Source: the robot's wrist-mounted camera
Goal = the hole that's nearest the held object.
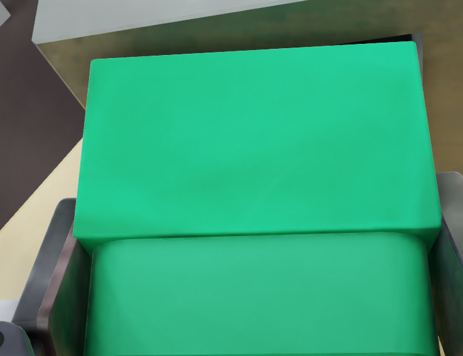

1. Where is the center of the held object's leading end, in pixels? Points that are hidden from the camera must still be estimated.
(253,94)
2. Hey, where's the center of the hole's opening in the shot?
(276,98)
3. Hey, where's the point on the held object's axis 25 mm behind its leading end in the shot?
(255,201)
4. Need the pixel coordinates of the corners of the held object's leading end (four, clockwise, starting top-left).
(89,58), (416,40), (395,125), (123,137)
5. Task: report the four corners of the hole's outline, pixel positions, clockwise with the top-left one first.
(119,76), (422,32), (422,118), (165,148)
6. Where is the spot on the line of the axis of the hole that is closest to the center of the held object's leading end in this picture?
(277,123)
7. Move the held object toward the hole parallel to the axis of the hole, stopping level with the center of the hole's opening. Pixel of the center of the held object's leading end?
(252,68)
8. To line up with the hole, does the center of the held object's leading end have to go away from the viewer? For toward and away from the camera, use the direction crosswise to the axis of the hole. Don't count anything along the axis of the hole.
Yes
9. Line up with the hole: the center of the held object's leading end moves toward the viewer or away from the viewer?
Away
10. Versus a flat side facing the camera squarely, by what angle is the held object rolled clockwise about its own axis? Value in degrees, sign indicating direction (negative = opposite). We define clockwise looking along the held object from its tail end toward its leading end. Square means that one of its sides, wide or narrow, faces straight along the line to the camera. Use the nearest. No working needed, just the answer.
-2
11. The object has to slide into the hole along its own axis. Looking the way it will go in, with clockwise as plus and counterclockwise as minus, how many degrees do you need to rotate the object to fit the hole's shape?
-9°
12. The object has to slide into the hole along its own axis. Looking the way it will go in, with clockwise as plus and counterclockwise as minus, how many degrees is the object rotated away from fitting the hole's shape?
+9°
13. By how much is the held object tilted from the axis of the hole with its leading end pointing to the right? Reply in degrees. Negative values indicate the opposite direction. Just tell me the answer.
-1
